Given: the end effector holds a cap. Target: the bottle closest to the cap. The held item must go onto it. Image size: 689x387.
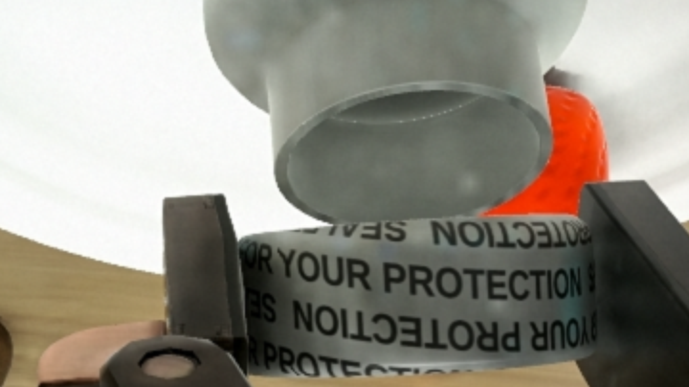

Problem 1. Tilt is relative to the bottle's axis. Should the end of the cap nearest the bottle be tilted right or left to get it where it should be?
left

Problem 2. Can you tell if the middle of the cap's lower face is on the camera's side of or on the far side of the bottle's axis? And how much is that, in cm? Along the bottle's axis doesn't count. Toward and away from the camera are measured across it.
0.4 cm to the camera's side

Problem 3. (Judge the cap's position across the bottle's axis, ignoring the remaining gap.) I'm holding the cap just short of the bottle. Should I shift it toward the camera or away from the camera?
I should shift it away from the camera.

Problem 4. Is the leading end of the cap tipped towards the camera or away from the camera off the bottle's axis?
Towards

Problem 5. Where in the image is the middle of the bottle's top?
[412, 163]

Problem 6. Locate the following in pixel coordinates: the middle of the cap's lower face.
[406, 226]

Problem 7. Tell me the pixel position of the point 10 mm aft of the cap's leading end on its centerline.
[411, 316]

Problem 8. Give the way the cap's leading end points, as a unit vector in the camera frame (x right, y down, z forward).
[-0.06, -1.00, -0.03]

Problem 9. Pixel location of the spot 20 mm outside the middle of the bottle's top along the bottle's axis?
[431, 319]

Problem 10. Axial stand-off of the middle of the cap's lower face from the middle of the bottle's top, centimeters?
1.0 cm

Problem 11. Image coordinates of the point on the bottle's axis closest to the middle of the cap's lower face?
[421, 240]

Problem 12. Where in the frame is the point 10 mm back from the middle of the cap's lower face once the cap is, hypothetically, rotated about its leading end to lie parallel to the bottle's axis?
[415, 307]
